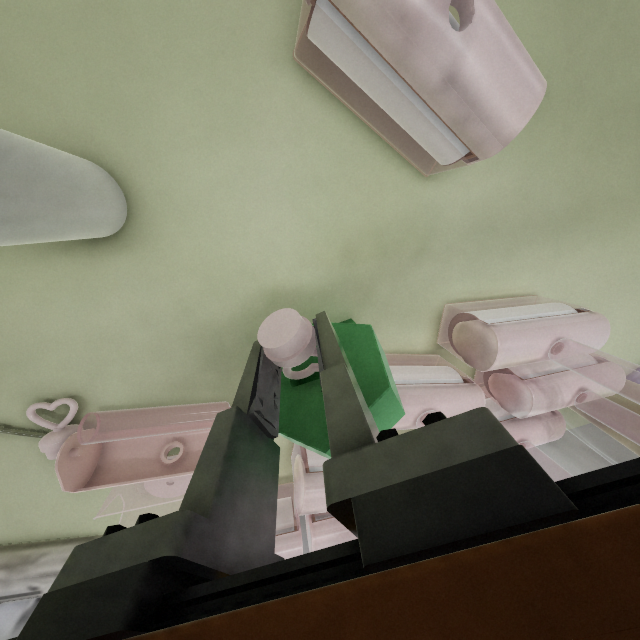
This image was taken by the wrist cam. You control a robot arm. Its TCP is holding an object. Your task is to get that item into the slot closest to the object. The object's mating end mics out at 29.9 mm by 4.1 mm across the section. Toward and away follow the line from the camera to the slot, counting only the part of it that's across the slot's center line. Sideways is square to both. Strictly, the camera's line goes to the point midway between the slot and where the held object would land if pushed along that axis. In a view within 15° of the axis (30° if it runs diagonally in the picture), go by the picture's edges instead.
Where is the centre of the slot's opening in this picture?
x=318, y=372
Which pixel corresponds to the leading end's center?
x=317, y=372
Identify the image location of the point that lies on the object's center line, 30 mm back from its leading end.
x=289, y=340
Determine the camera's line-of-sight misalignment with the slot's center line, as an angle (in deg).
40 deg
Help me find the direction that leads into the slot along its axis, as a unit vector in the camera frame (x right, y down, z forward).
[0.43, 0.63, 0.65]
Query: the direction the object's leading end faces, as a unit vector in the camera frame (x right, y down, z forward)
[0.37, 0.59, 0.71]
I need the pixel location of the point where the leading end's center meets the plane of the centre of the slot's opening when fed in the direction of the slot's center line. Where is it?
x=319, y=374
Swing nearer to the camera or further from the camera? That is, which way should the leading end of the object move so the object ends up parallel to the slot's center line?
Nearer
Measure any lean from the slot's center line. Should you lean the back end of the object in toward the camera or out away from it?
away
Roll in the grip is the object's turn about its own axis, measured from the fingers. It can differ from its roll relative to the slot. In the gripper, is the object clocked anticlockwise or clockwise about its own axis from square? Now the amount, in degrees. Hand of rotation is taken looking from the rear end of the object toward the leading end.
Clockwise, 6 deg
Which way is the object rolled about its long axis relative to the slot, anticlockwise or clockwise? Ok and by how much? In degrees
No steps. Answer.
0 deg
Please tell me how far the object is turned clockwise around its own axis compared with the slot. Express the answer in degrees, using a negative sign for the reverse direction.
0
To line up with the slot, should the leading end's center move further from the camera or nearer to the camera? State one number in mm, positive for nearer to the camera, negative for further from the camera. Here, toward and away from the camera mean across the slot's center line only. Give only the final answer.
-2
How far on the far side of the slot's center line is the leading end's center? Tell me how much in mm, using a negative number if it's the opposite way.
-2
